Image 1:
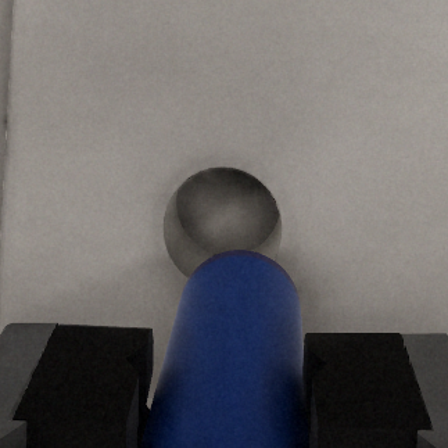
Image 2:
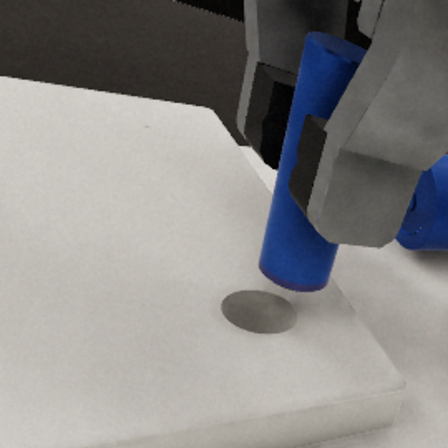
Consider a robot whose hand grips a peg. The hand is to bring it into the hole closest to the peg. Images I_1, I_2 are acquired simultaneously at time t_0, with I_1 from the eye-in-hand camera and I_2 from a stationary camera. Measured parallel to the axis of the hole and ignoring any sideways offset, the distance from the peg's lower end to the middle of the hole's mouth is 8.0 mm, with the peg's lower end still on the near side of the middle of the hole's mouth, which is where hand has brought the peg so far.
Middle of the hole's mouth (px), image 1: [222, 228]

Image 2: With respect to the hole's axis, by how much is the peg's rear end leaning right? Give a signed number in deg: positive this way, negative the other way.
+3

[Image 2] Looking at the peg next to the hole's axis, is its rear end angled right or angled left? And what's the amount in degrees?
3° right
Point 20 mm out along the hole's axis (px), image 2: [270, 235]
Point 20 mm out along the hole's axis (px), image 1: [210, 280]
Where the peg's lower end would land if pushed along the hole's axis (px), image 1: [242, 287]
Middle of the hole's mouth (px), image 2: [260, 310]
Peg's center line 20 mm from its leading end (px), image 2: [312, 196]
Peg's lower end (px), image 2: [293, 273]
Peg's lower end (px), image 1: [240, 310]

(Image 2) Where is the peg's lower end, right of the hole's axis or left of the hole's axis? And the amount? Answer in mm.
5.9 mm right

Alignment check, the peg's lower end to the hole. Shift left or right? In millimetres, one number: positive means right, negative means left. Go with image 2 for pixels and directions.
-5.9

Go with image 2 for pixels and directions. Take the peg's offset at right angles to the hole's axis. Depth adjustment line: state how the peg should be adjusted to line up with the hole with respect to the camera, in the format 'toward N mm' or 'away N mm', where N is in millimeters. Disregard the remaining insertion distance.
toward 6.2 mm

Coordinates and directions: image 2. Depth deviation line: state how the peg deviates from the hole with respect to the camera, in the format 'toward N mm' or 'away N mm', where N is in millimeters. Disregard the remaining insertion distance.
away 6.2 mm
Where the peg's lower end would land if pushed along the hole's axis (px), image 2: [289, 300]

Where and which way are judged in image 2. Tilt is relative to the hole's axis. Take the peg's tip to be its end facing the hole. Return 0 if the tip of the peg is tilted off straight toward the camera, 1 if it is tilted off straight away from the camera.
0

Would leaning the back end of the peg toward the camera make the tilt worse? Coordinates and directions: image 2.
No
